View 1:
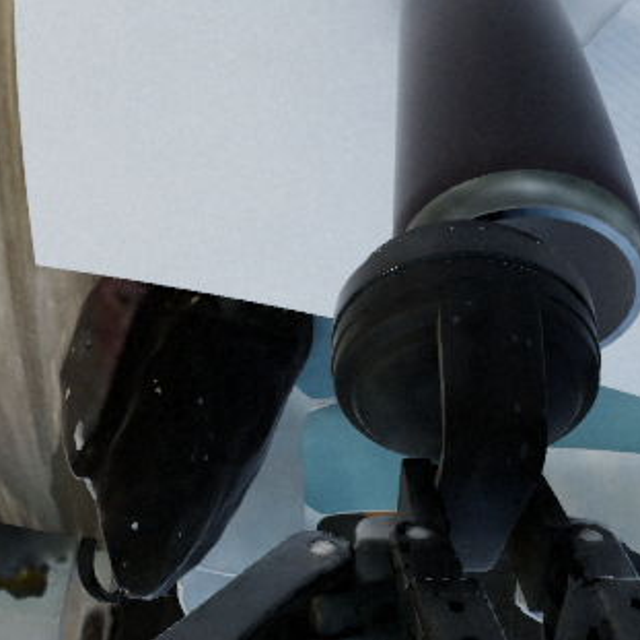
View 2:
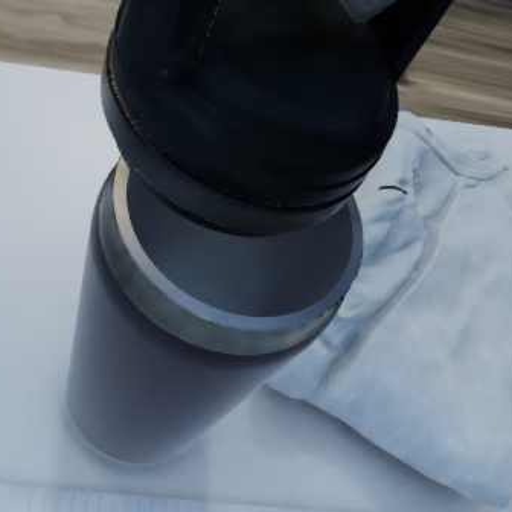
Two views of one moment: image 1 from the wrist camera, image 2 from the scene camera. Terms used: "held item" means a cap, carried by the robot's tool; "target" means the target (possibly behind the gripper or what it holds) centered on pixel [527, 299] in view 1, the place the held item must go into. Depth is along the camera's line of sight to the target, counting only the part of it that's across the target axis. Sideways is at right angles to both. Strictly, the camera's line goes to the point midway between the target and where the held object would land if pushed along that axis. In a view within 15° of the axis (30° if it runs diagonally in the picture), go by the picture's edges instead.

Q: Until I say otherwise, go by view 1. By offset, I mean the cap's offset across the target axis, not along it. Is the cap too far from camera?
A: No
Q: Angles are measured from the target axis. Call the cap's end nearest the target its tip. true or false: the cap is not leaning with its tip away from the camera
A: false
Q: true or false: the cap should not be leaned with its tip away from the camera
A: true
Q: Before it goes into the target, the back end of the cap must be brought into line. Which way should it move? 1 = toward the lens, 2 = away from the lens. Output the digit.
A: 2
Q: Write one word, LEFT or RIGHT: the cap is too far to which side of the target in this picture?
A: LEFT
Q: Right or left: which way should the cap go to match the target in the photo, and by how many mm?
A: Right, 19.9 mm
